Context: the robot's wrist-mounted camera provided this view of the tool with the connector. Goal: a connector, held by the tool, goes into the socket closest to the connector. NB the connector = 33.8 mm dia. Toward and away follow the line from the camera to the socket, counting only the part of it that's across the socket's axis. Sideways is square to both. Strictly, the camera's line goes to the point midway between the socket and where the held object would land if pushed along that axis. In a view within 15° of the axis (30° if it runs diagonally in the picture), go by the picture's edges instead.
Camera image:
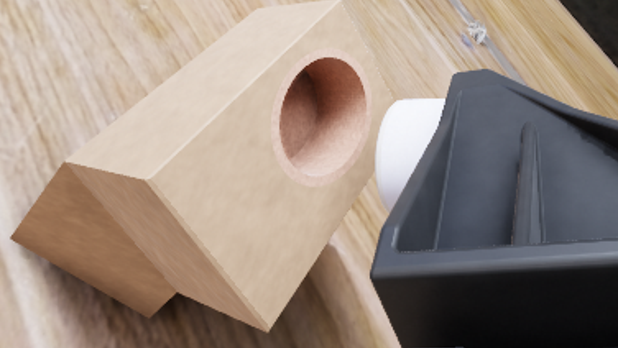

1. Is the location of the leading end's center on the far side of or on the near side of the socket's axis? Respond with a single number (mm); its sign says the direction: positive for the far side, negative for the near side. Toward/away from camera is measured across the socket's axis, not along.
11.2
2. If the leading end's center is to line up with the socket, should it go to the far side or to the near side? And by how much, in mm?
11.2 mm to the near side
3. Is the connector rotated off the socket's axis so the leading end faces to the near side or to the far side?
Near side
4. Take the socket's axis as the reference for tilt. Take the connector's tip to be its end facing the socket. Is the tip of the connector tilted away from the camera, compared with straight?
No
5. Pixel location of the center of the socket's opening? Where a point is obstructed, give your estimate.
(326, 114)
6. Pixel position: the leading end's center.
(399, 155)
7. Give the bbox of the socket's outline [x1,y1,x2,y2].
[279, 57, 366, 175]
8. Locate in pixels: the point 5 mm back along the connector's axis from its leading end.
(413, 156)
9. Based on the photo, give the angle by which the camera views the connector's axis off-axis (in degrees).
65
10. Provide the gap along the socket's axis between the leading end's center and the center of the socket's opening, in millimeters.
23.5
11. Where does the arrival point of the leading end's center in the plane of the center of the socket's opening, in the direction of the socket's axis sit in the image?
(346, 149)
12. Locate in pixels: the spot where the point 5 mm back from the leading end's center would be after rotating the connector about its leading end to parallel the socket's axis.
(411, 157)
